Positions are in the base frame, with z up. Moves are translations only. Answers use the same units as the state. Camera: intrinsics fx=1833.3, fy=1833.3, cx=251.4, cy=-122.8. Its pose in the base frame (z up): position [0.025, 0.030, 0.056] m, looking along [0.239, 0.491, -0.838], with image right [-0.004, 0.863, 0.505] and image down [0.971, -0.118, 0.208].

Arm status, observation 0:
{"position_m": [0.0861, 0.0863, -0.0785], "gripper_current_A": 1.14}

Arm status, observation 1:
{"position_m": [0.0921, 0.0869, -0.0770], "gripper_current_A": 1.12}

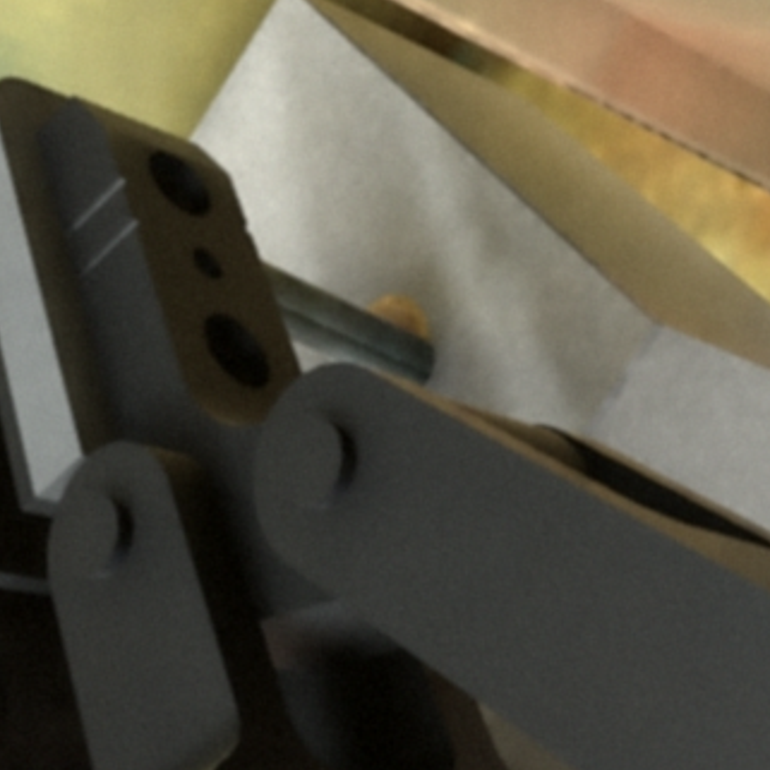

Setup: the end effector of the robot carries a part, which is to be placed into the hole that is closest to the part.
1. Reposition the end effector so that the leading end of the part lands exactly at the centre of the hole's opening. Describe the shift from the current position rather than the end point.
[0.0009, -0.0003, -0.0047]

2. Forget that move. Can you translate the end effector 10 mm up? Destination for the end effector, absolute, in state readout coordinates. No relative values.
[0.0921, 0.0869, -0.0670]

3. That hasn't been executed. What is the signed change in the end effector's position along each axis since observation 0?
[0.0060, 0.0006, 0.0015]
